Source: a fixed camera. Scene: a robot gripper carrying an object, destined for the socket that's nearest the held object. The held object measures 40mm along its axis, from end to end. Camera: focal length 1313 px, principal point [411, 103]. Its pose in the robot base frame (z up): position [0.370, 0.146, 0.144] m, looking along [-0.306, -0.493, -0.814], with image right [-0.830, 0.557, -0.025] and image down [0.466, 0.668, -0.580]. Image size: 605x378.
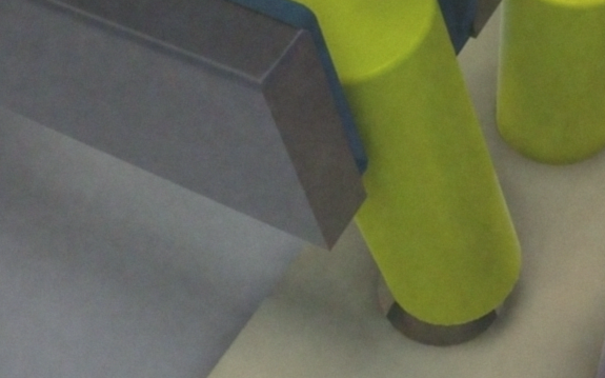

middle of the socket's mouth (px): [441, 285]
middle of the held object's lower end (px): [455, 266]
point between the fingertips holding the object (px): [392, 31]
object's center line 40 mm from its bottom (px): [350, 16]
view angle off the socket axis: 28 degrees
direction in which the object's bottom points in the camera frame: [0.24, 0.61, 0.76]
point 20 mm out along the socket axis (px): [440, 188]
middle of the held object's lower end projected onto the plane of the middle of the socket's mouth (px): [454, 289]
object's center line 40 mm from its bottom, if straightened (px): [455, 27]

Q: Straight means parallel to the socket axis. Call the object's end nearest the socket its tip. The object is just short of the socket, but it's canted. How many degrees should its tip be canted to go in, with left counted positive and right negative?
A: +13°

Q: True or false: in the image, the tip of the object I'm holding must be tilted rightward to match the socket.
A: False

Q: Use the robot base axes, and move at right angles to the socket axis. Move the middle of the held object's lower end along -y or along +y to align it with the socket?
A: -y

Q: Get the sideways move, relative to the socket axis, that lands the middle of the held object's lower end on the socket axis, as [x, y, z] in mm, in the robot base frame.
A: [0.9, -1.2, 0.0]

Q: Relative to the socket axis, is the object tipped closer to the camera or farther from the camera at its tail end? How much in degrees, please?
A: farther, 3 degrees

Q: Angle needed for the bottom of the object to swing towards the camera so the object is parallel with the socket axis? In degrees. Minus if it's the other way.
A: -3

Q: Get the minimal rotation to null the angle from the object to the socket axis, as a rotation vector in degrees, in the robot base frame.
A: [-10, -9, 0]

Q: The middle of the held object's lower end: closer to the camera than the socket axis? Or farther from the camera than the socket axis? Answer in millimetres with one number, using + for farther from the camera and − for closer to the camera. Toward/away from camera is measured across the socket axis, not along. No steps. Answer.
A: -0.5

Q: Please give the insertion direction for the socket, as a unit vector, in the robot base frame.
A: [0.00, 0.00, -1.00]
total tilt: 13 degrees
